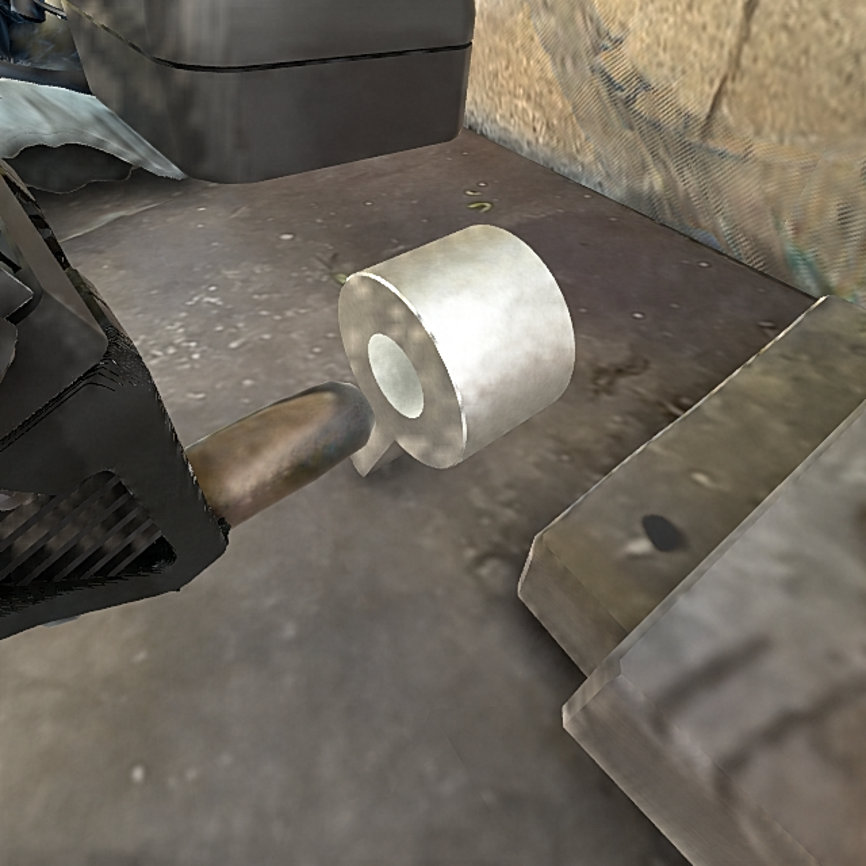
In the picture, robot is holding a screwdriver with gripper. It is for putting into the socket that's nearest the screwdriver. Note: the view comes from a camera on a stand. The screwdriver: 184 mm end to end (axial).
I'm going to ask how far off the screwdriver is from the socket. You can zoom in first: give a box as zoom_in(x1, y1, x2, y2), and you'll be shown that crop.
zoom_in(110, 230, 500, 620)
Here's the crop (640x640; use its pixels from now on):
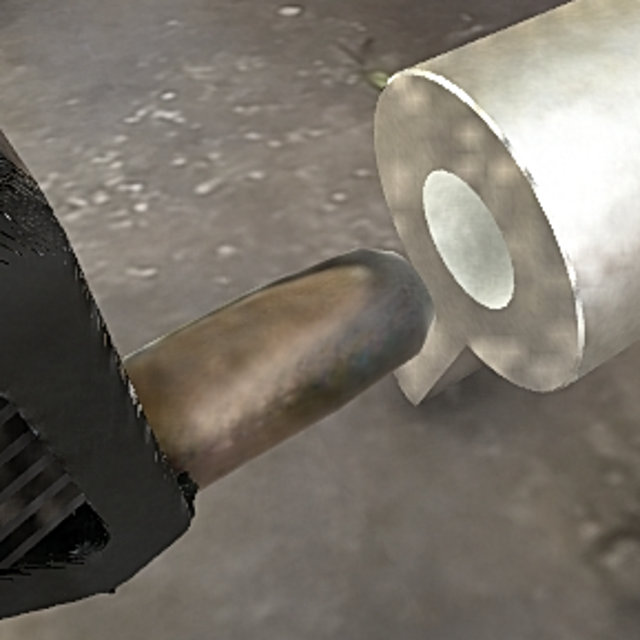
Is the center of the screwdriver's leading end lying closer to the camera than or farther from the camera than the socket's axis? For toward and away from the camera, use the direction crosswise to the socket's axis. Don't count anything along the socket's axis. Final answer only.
Farther
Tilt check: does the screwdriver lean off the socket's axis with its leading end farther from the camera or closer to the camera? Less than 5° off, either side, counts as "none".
none
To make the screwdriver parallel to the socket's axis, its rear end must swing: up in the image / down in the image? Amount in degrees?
0°
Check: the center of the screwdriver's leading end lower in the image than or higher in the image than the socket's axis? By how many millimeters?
Lower, 2.7 mm
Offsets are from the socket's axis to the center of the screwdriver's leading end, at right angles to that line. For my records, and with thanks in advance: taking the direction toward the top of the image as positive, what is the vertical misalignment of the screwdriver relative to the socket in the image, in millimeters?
-2.7 mm
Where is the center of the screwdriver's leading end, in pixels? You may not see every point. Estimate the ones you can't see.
[415, 287]
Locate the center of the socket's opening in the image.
[467, 242]
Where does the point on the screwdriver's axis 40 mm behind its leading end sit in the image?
[197, 406]
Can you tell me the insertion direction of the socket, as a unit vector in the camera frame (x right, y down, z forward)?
[0.78, -0.47, 0.41]
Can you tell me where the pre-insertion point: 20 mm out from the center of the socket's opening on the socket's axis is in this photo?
[365, 295]
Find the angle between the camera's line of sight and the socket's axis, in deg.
66°
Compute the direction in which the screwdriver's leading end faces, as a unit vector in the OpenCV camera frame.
[0.78, -0.47, 0.41]
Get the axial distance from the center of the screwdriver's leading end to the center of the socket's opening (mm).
9.7 mm
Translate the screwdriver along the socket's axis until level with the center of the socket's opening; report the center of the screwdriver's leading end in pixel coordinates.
[462, 262]
